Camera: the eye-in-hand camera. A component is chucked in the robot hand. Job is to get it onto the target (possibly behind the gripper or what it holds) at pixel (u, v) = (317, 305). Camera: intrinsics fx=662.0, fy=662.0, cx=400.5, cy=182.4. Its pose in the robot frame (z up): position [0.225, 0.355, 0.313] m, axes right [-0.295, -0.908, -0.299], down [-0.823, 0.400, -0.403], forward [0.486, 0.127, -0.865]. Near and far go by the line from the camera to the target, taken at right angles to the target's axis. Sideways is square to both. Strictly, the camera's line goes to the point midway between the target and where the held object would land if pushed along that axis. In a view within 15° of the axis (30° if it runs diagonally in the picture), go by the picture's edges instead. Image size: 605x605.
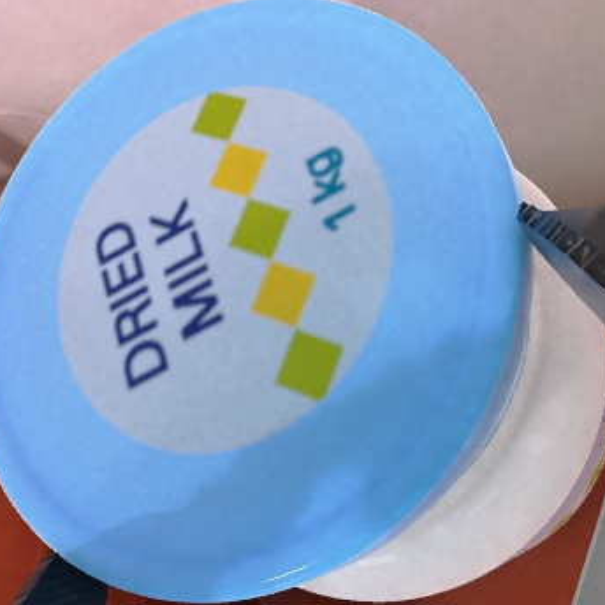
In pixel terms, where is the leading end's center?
(254, 270)
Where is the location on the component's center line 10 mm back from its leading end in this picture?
(230, 259)
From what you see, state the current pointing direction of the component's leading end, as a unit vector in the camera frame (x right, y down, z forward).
[0.28, 0.34, 0.90]
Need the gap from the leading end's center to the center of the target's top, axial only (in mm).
31.8
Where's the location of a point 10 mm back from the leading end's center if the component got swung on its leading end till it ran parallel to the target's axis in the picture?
(229, 256)
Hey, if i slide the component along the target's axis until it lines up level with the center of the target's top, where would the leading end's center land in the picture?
(315, 306)
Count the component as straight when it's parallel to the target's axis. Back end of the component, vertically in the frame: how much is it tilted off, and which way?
3°, down
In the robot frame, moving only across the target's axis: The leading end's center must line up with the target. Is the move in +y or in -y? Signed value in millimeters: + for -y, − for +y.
0.6
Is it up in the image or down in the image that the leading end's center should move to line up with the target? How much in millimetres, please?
0.6 mm up
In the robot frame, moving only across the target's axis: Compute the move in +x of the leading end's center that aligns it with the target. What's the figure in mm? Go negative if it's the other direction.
0.2
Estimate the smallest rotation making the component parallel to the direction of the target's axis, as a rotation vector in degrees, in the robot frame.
[0, 4, 0]
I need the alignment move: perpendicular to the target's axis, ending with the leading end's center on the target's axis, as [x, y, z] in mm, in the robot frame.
[0.2, -0.6, 0.0]
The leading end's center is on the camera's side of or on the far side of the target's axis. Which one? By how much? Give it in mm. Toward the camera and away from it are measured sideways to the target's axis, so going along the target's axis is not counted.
0.3 mm to the far side
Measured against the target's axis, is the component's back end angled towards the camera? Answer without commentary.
Yes
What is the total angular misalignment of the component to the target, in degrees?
4
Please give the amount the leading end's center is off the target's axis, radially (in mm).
0.7
